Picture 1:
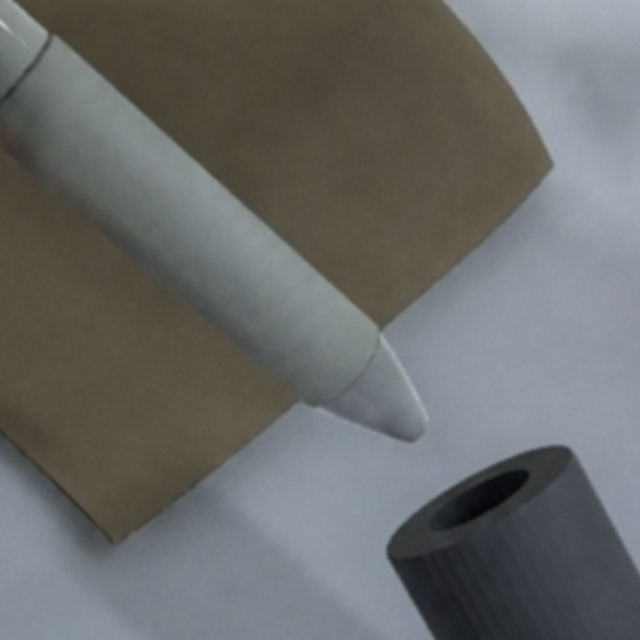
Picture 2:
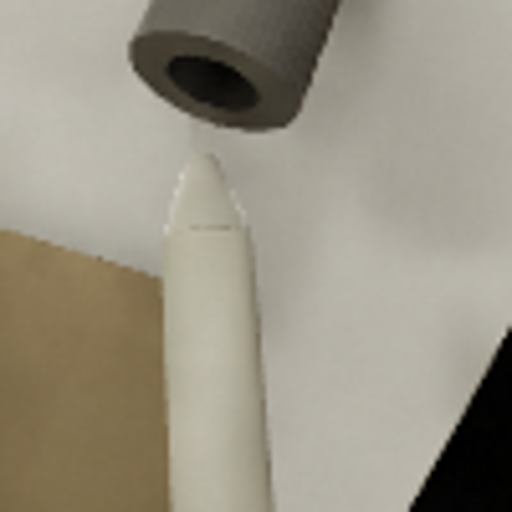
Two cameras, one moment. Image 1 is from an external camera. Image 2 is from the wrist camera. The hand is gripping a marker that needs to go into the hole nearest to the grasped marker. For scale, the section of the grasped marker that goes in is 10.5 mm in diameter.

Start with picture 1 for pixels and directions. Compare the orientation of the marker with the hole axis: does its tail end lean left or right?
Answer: left
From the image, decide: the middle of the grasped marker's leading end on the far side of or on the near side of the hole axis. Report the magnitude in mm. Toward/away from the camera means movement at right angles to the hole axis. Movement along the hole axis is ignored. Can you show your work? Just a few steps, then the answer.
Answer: Picture 1: leading end at (417, 431), hole at (478, 499)
Picture 2: leading end at (202, 158), hole at (212, 83)
Let g be the gap along the axis, d the offset away from picture 1's camera, and s the offset to the right in picture 1
s ≈ -2.0 mm
In picture 1 it looks 9.1 mm out along the axis: 0.97 g + 0.25 d = 9.1
In picture 2 it looks 2.3 mm across the axis (right is positive): -0.51 d - 0.86 s = 2.3
Solving: g = 9.7 mm, d = -1.1 mm
Final answer: near side, 1.1 mm
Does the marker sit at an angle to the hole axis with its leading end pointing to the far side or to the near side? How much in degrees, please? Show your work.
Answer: If it were straight, the marker would be seen about 79° from end-on
It's seen about 64° from end-on
Its tail end leans 79 - 64 = 15° to the near side, so its leading end points to the far side
Final answer: far side, 15°
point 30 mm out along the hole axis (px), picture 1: (337, 245)
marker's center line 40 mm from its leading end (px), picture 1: (117, 169)
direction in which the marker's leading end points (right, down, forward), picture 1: [0.66, 0.60, 0.46]
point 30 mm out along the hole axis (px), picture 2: (118, 300)
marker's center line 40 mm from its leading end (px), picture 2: (221, 489)
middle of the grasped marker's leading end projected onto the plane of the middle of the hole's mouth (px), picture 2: (230, 91)
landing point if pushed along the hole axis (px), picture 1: (462, 511)
